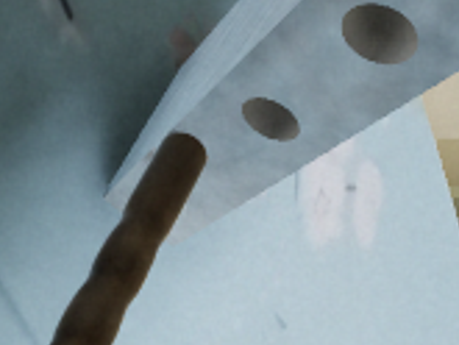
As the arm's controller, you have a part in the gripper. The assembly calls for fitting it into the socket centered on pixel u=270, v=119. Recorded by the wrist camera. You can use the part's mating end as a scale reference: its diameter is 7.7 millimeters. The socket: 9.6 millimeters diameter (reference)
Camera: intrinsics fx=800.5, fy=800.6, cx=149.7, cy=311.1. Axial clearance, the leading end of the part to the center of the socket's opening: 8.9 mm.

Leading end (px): [186, 148]
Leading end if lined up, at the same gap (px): [245, 165]

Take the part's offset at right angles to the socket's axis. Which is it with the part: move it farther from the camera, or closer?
Move it closer to the camera, 4.5 mm.

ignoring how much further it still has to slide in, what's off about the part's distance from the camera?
it's too far
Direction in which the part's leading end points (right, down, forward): [0.39, -0.77, 0.51]

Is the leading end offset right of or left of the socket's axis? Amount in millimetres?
Left, 9.1 mm

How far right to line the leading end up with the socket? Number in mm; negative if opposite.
9.1
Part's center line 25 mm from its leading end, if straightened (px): [108, 281]

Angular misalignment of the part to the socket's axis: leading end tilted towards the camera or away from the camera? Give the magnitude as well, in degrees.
Away, 13.4°

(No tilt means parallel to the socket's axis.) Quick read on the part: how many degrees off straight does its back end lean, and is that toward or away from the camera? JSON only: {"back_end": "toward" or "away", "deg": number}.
{"back_end": "toward", "deg": 13.4}
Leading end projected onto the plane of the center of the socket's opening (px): [211, 104]
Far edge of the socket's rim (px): [260, 134]
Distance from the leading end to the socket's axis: 10.2 mm
